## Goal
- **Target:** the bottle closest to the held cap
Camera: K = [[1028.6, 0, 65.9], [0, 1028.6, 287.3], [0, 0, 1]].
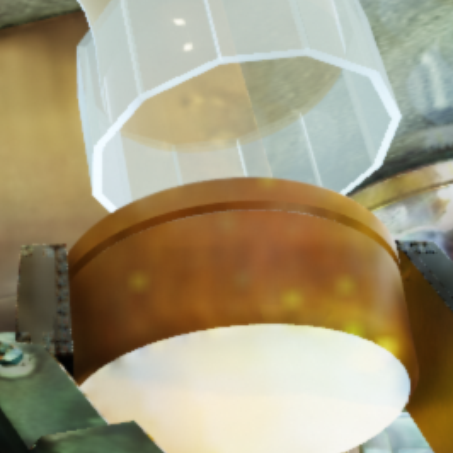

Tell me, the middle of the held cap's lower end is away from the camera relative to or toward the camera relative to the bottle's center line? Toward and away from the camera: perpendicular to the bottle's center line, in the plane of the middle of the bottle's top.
Away
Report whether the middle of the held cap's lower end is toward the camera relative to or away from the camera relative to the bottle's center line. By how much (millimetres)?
14.0 mm away
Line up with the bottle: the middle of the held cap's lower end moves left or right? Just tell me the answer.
Right
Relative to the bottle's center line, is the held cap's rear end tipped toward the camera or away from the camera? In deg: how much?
6 degrees toward
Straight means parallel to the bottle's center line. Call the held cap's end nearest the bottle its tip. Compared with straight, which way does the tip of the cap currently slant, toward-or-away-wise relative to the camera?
Away from the camera
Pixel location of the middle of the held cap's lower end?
(223, 280)
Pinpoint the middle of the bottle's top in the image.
(242, 158)
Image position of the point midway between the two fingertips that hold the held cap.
(217, 287)
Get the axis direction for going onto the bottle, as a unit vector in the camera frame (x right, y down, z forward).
[-0.12, -0.86, 0.49]
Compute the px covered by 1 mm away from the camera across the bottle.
3.7
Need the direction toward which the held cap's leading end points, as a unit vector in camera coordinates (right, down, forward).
[-0.01, -0.82, 0.57]
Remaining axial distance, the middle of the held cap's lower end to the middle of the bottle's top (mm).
12.5 mm
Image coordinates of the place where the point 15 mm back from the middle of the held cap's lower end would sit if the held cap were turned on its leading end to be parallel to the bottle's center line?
(242, 364)
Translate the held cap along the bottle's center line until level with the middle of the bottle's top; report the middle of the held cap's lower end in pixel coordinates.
(208, 216)
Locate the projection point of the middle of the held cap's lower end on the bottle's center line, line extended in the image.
(260, 225)
